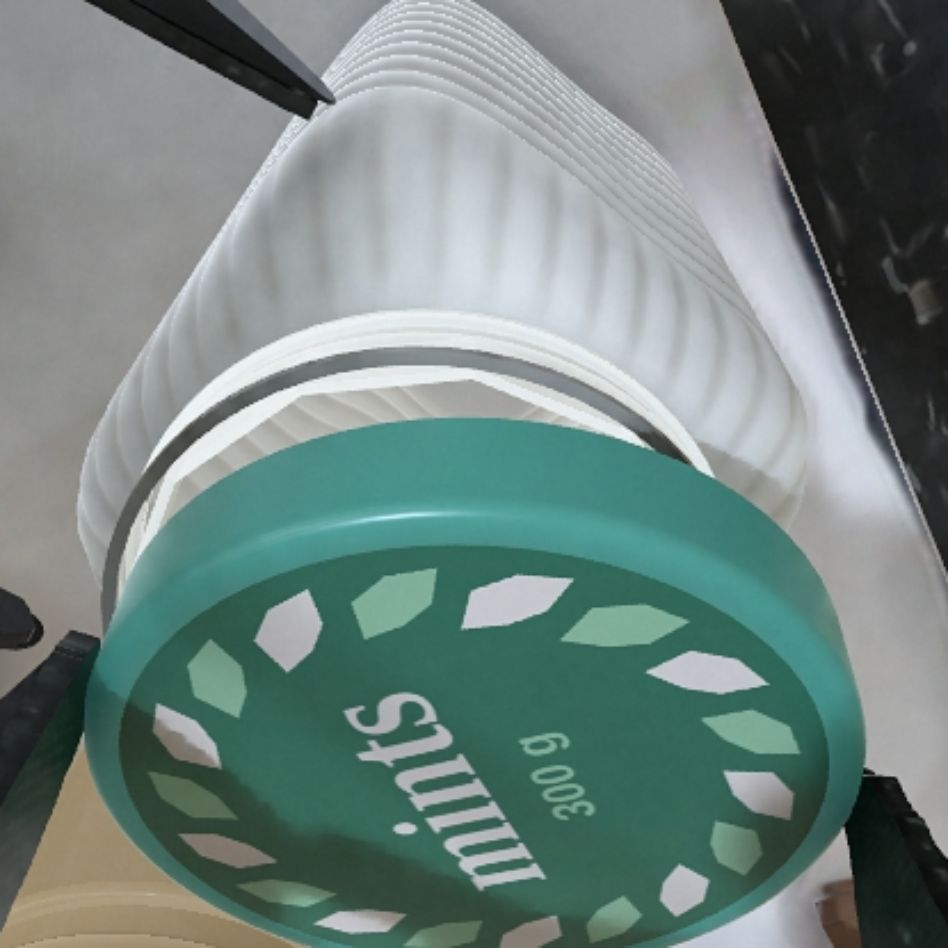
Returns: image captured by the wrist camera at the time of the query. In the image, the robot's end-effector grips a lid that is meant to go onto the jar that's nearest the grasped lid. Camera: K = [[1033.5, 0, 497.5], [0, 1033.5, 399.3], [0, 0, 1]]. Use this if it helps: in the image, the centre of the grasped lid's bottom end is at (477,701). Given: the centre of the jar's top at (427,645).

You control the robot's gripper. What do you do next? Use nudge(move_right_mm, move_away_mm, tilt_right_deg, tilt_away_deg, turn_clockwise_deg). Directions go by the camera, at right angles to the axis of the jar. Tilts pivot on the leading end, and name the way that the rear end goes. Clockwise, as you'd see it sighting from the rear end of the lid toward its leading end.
nudge(-6.7, 0.8, 1, -10, 0)
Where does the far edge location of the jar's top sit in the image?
(419,870)
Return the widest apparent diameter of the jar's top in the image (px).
654 px
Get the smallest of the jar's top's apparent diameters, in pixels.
517 px
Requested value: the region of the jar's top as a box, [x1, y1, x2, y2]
[98, 348, 751, 869]
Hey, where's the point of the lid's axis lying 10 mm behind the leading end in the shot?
(474,773)
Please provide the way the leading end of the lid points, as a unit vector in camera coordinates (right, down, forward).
[0.02, -0.59, 0.80]
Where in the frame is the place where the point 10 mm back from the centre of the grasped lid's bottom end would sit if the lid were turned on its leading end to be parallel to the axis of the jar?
(476,763)
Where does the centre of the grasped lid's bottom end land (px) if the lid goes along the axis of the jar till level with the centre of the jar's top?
(478,642)
